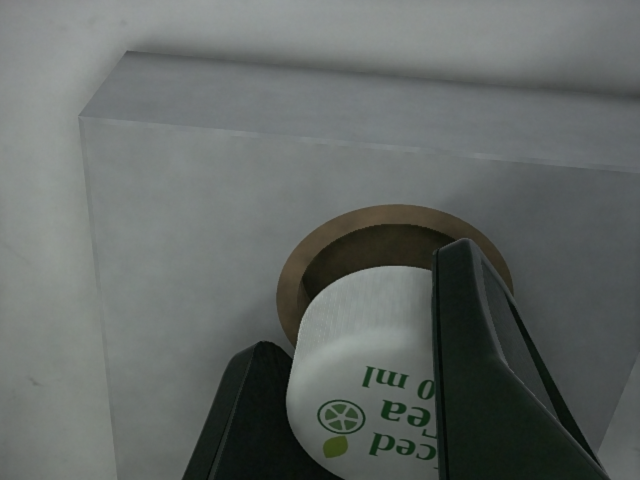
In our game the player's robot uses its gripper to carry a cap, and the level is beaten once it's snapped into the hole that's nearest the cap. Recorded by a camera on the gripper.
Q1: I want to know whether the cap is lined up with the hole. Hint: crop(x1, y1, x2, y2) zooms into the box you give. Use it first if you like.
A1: crop(210, 130, 560, 480)
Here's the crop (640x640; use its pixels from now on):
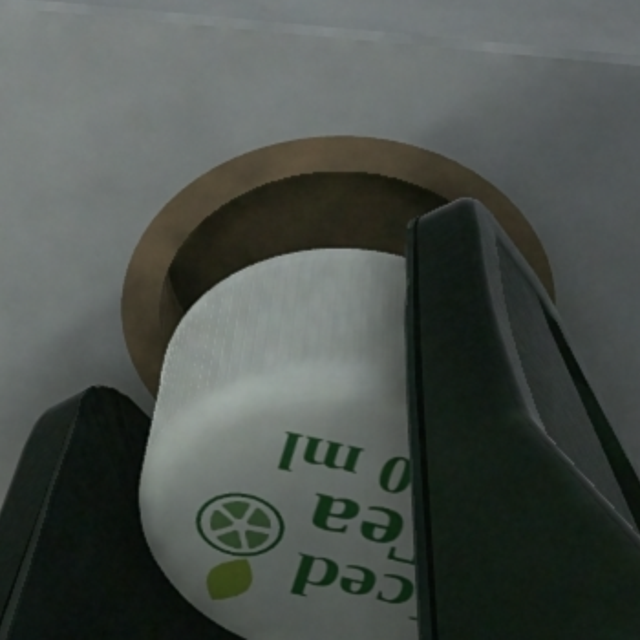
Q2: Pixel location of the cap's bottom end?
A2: (345, 399)
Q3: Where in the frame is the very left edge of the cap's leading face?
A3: (163, 396)
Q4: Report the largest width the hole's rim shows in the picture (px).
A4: 356 px
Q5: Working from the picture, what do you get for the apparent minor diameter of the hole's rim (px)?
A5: 277 px
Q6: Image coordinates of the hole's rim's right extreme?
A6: (515, 312)
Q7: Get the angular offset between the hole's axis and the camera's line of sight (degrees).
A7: 39 deg
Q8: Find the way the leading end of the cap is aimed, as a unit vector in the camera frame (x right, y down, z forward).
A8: [0.13, -0.54, 0.83]
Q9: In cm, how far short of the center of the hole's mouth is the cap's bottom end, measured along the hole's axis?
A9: 1.04 cm
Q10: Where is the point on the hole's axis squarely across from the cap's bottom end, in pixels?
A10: (339, 399)
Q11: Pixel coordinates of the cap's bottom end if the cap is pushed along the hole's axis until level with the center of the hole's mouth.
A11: (341, 320)
